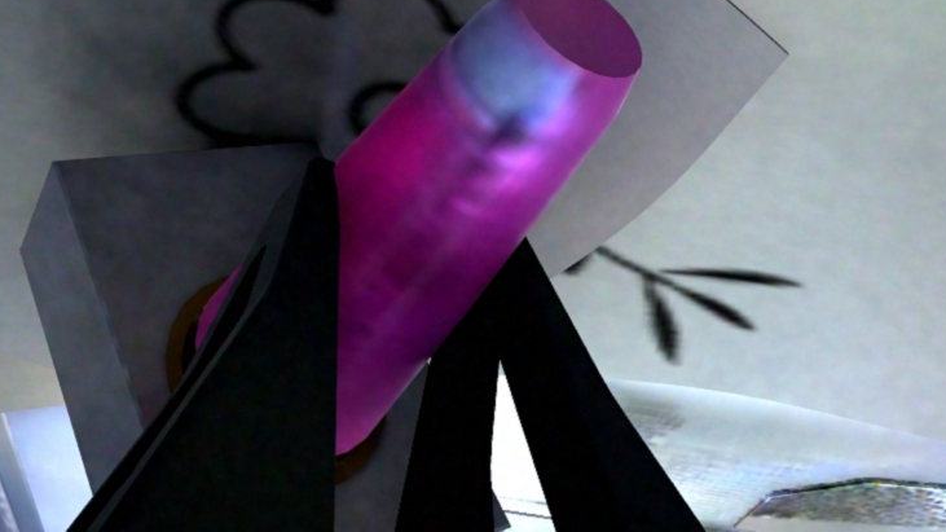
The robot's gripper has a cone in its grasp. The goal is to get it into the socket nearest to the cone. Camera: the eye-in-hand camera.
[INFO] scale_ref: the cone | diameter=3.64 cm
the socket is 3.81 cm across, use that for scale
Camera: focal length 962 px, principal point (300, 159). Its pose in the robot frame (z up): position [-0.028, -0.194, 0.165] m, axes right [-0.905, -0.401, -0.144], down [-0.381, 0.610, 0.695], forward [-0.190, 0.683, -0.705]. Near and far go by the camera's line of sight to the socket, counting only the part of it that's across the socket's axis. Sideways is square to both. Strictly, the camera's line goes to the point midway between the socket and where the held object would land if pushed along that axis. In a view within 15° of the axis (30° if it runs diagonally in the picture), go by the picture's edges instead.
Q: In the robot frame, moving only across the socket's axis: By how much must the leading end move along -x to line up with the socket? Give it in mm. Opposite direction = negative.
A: 1.1

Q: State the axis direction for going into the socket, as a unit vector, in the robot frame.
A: [0.00, 1.00, 0.00]

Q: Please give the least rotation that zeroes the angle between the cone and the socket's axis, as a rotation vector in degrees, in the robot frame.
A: [0, 0, 0]

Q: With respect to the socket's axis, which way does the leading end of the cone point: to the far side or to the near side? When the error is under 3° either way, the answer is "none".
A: none

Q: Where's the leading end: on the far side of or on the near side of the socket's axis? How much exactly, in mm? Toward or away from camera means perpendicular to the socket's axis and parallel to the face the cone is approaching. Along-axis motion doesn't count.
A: Near side, 2.9 mm

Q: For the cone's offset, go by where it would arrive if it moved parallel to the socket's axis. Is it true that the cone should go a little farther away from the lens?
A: Yes

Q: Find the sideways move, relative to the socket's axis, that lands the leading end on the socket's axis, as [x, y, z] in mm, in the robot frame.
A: [-1.1, 0.0, -2.6]

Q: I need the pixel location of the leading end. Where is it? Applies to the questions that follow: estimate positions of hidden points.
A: (293, 359)

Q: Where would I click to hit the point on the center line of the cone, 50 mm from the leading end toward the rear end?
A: (433, 195)

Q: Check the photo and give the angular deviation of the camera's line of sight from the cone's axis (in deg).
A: 37°

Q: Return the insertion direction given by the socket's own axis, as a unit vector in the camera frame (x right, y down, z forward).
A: [-0.40, 0.61, 0.68]

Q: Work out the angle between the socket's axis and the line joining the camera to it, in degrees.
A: 36°

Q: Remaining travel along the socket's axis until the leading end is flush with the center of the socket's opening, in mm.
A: 10.1 mm

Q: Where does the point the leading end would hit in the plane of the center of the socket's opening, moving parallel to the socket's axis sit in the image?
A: (272, 384)
